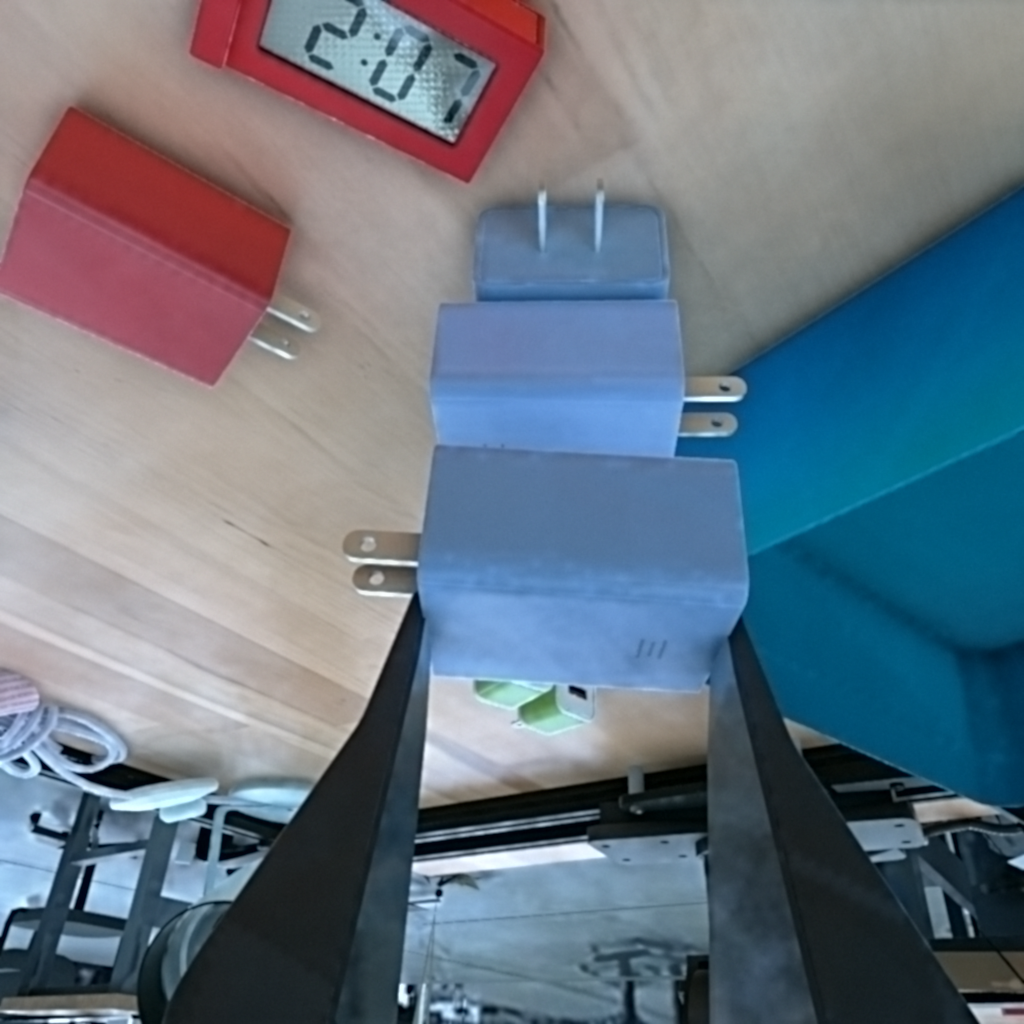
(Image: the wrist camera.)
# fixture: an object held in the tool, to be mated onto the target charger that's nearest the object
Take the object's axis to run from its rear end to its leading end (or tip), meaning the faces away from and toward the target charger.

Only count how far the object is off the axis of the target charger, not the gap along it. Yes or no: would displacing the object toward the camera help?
No

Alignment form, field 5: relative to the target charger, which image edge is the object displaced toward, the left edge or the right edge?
Right edge

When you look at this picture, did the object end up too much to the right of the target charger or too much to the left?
right

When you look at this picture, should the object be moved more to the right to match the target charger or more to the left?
left

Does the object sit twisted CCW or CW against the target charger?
It sits twisted 3.6° CW.
